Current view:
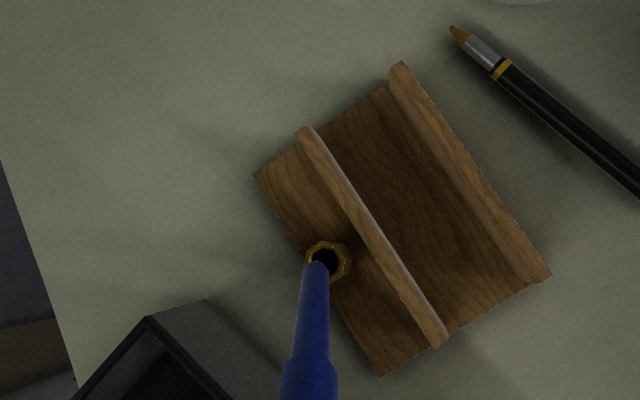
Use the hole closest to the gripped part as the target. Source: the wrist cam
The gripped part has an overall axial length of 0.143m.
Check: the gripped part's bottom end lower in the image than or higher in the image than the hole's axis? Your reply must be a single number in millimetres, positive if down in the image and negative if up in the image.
0.1
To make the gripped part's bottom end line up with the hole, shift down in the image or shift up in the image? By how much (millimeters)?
0.1 mm up
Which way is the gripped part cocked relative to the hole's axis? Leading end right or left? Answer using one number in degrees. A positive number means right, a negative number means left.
-8
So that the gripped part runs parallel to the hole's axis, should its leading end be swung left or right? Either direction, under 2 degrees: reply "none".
right
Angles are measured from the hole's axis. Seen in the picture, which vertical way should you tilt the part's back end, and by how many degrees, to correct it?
Up, 14°
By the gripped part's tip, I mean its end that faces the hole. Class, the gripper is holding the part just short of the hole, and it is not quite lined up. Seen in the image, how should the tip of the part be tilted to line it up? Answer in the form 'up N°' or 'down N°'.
down 14°
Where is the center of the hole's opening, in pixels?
[324, 262]
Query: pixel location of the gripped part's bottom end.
[316, 262]
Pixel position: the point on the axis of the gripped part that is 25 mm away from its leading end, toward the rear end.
[314, 282]
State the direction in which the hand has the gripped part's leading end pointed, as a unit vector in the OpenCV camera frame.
[0.01, -0.18, 0.98]
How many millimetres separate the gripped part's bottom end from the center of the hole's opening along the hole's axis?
Unclear when looking along the axis: roughly 0 to 15 mm. A look from the side would settle it.
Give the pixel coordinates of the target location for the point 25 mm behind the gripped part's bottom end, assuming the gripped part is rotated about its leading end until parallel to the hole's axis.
[305, 265]
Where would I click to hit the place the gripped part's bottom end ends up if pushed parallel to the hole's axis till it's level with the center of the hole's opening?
[316, 262]
